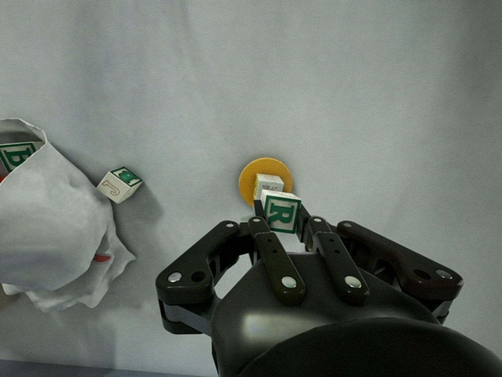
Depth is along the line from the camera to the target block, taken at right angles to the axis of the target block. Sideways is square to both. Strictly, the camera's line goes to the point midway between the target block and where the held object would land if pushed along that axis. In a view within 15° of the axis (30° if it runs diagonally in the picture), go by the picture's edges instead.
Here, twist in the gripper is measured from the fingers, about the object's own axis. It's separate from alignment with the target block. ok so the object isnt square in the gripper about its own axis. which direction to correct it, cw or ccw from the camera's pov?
ccw
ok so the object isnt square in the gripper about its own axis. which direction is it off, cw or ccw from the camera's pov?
cw
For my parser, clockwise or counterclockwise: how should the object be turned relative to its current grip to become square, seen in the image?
counterclockwise
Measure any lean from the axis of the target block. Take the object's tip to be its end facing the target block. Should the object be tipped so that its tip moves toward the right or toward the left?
Its tip should move toward the right.
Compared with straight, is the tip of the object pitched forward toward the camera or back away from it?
The tip is pitched back away from the camera.
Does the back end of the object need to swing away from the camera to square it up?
Yes
